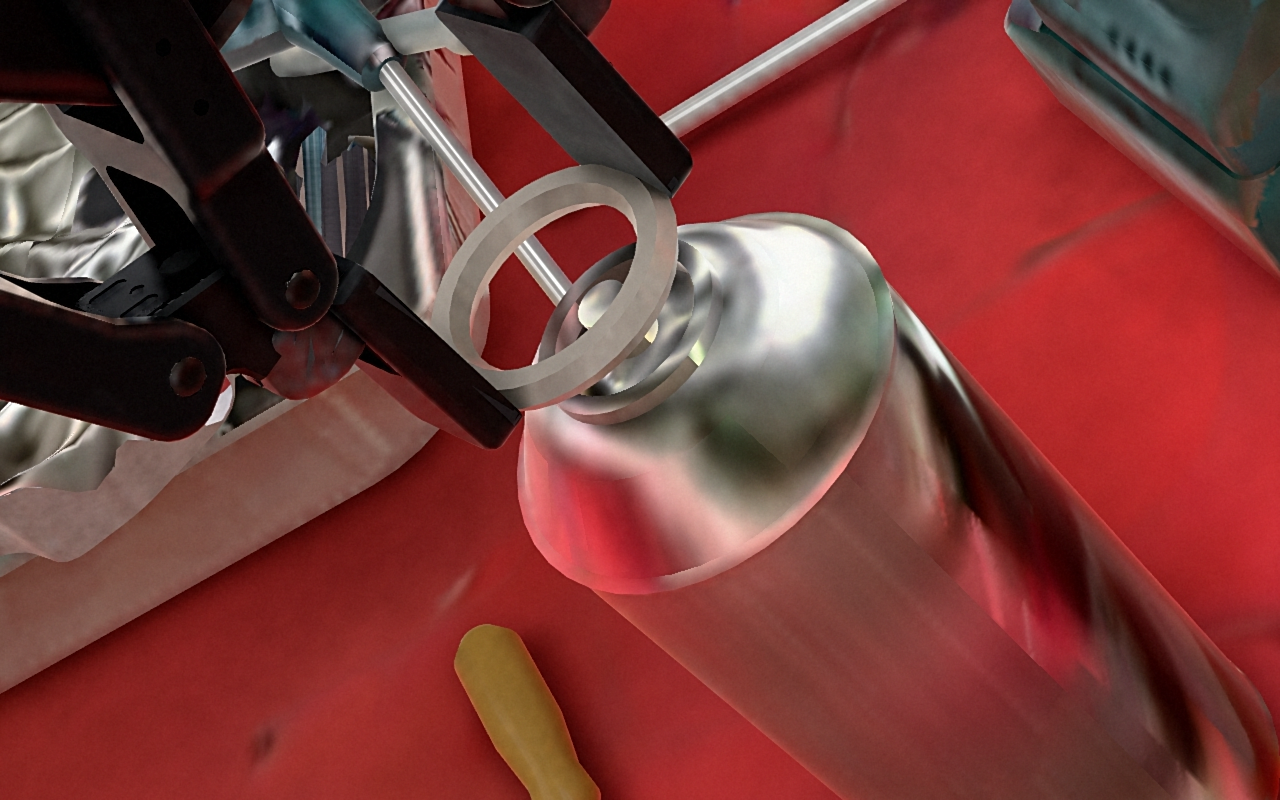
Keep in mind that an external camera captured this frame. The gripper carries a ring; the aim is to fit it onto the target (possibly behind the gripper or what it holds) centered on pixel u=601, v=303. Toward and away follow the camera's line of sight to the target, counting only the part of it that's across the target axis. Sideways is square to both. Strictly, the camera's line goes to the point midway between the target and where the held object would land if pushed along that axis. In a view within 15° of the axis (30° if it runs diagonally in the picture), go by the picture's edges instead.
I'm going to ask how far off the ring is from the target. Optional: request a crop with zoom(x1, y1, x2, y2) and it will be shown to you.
zoom(430, 120, 820, 510)
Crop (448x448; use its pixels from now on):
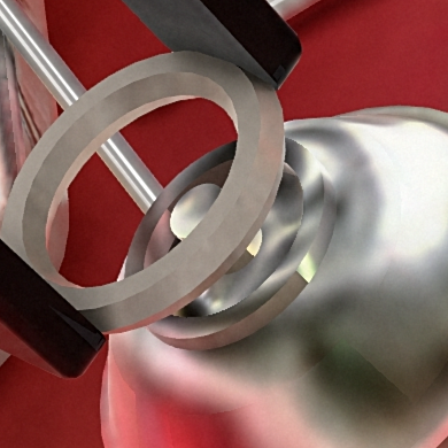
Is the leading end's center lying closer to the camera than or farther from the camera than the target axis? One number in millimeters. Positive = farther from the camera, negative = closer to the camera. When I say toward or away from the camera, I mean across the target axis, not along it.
2
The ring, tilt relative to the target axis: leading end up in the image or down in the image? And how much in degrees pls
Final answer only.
Down, 1 deg
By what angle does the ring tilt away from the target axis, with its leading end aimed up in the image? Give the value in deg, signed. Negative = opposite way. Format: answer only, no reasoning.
-1
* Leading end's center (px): (153, 203)
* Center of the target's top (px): (196, 210)
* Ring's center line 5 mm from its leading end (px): (130, 180)
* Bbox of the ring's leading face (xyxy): [21, 71, 291, 339]
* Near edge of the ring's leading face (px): (229, 276)
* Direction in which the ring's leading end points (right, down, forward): [0.54, 0.53, 0.66]
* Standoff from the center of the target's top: 4 mm
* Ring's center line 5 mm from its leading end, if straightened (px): (130, 181)
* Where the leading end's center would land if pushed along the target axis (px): (171, 220)
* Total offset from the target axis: 4 mm
